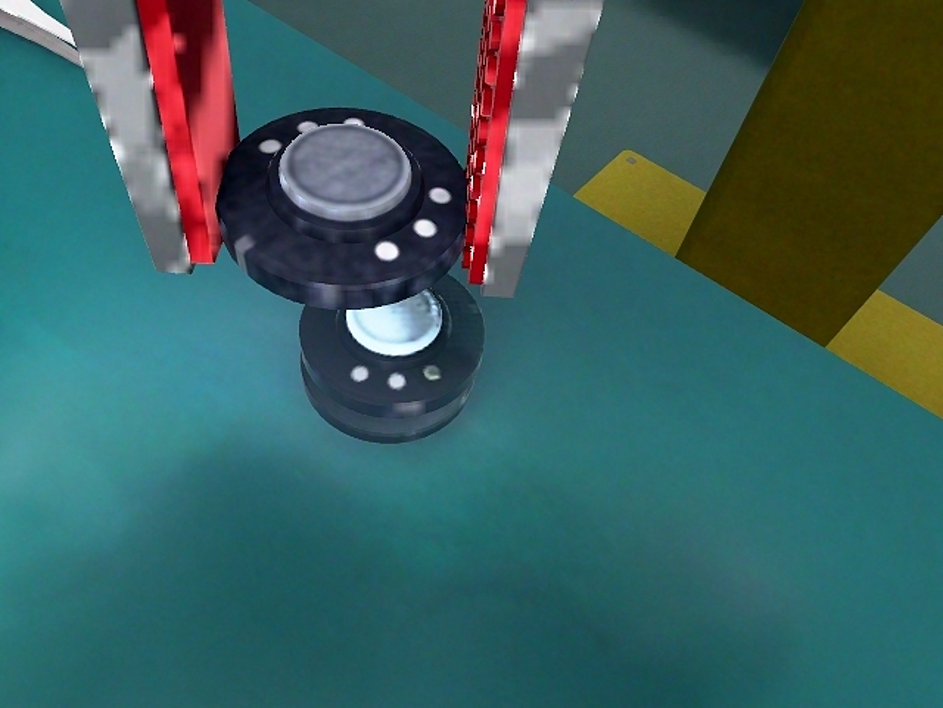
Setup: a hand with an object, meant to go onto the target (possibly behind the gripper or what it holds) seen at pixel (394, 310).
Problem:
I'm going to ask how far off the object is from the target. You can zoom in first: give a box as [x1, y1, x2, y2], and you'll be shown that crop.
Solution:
[50, 90, 440, 480]
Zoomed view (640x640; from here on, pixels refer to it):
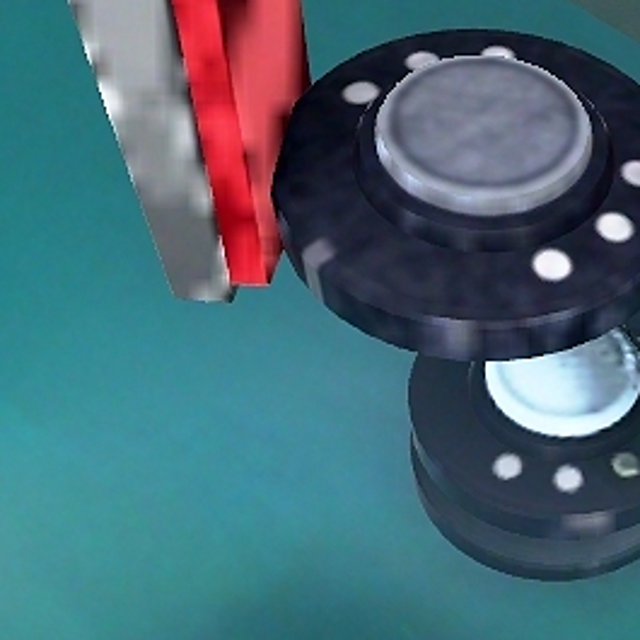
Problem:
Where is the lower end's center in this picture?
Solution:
[487, 204]
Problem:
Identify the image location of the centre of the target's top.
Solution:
[565, 362]
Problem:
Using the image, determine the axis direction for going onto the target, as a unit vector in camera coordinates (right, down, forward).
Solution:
[-0.12, 0.57, 0.81]
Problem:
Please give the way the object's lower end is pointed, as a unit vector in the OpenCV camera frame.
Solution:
[-0.13, 0.55, 0.83]
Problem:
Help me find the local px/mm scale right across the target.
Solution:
8.7
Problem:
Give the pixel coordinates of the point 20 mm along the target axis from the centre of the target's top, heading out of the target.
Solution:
[570, 238]
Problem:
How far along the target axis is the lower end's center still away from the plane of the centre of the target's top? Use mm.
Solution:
30 mm
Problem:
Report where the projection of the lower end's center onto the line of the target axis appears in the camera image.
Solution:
[574, 162]
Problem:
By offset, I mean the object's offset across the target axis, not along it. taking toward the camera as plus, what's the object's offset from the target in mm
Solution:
+6 mm
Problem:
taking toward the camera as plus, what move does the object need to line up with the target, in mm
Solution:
-6 mm
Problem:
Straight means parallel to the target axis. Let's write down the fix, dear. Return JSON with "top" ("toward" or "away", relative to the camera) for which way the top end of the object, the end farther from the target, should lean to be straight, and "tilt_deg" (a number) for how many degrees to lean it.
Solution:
{"top": "away", "tilt_deg": 2}
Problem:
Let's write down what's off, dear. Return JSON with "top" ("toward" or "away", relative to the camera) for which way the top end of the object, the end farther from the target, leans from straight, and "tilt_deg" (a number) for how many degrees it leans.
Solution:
{"top": "toward", "tilt_deg": 2}
